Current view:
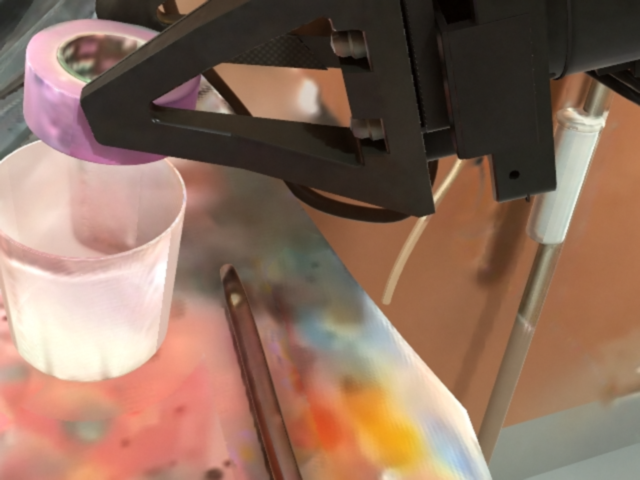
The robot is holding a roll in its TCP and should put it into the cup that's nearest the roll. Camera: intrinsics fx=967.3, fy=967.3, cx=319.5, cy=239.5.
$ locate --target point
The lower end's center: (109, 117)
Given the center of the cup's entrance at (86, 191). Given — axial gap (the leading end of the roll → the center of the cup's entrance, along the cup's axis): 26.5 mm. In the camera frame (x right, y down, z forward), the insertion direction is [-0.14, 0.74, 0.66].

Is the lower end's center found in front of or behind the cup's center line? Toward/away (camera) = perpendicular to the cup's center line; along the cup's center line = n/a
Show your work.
Lower end at (109, 117), cup at (86, 191)
Gap along the axis ≈ 26.5 mm
Pushed straight in, it lands at (109, 197)
Its miss has a component of 5.3 px toward the viewer
Scale that way ≈ 2.31 px/mm
Offset = 5.3 / 2.31 = 2.3 mm
So: in front

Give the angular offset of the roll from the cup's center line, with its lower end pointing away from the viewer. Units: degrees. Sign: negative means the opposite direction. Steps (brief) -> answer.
Lower end at (109, 117)
10 mm back along its center line: (113, 84)
If it were straight, that would be at (108, 85)
The difference has a component of 0.9 px away from the viewer
At about 2.21 px/mm, that's 0.9 / 2.21 = 0.4 mm
Its top leans asin(0.4 / 10) = 2° that way, so its lower end points toward the viewer
So: -2

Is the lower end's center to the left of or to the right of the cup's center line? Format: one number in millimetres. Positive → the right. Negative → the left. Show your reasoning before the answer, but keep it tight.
Lower end at (109, 117), cup at (86, 191)
Gap along the axis ≈ 26.5 mm
Pushed straight in, it lands at (109, 197)
Its miss has a component of 23.1 px to the right
Scale that way ≈ 3.72 px/mm
Offset = 23.1 / 3.72 = 6.2 mm
So: 6.2

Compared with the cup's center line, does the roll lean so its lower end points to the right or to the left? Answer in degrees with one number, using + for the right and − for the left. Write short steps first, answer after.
Lower end at (109, 117)
10 mm back along its center line: (113, 84)
If it were straight, that would be at (108, 85)
The difference has a component of 4.1 px to the right
At about 4.07 px/mm, that's 4.1 / 4.07 = 1.0 mm
Its top leans asin(1.0 / 10) = 6° that way, so its lower end points to the left
So: -6
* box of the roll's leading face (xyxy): [23, 74, 191, 166]
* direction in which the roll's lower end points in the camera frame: [-0.23, 0.77, 0.60]
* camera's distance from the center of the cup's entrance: 27.5 cm
